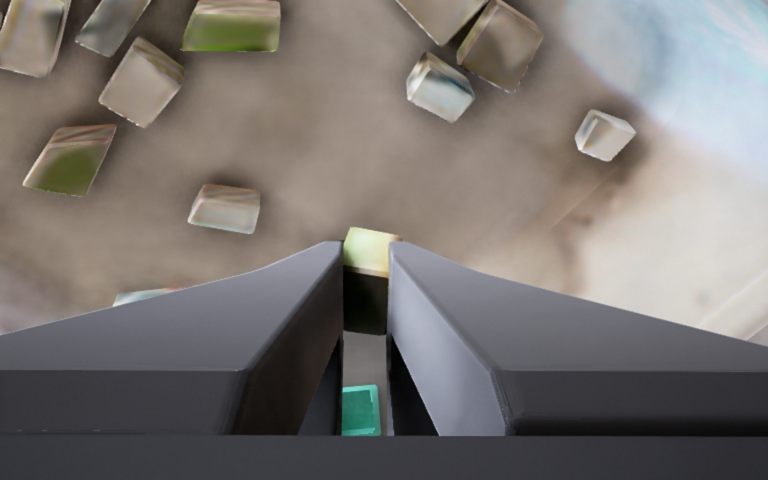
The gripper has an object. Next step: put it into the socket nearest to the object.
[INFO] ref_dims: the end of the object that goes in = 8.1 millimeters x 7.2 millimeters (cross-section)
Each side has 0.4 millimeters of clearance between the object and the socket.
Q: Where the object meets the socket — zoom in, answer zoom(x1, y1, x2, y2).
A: zoom(160, 140, 500, 480)
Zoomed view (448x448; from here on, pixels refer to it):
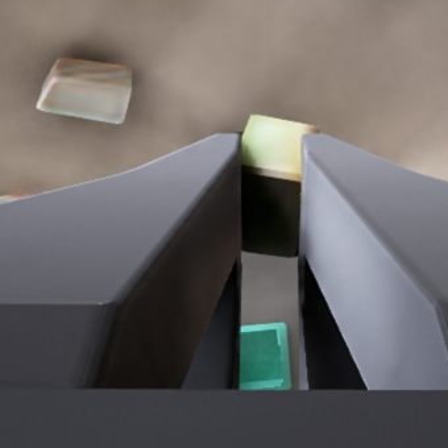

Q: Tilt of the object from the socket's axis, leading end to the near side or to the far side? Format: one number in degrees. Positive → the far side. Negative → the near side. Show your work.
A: If it were straight, the object would be seen about 52° from end-on
It's seen about 41° from end-on
Its rear end leans 52 - 41 = 11° to the near side, so its leading end points to the far side
Final answer: +11

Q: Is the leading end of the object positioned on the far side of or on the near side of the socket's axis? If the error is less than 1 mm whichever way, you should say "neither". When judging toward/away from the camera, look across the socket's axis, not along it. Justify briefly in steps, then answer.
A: Leading end at (275, 229), socket at (243, 360)
Gap along the axis ≈ 12.5 mm
Pushed straight in, it lands at (286, 318)
Its miss has a component of 35.6 px to the far side
Scale that way ≈ 6.43 px/mm
Offset = 35.6 / 6.43 = 5.5 mm
Final answer: Far side

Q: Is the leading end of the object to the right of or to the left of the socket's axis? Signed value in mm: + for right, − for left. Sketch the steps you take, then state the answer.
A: Leading end at (275, 229), socket at (243, 360)
Gap along the axis ≈ 12.5 mm
Pushed straight in, it lands at (286, 318)
Its miss has a component of 47.9 px right
Scale that way ≈ 9.26 px/mm
Offset = 47.9 / 9.26 = 5.2 mm
Final answer: +5.2

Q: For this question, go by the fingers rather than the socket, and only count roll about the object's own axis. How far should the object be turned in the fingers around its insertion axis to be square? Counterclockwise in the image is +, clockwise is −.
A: 12°

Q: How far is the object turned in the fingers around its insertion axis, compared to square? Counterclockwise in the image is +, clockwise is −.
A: -12°

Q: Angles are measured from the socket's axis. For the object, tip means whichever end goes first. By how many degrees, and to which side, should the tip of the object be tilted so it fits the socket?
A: 5° to the right

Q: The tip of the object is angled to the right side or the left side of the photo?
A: It is angled to the left side.

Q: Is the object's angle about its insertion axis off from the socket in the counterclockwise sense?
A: No.

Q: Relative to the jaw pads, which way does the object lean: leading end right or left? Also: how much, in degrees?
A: 0 degrees

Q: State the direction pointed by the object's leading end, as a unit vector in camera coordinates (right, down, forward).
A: [-0.02, 0.71, 0.70]

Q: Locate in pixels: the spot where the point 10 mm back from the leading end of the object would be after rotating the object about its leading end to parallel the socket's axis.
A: (266, 151)

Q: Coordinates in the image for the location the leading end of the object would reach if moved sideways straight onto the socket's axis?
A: (230, 270)

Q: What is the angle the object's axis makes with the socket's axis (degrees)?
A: 12
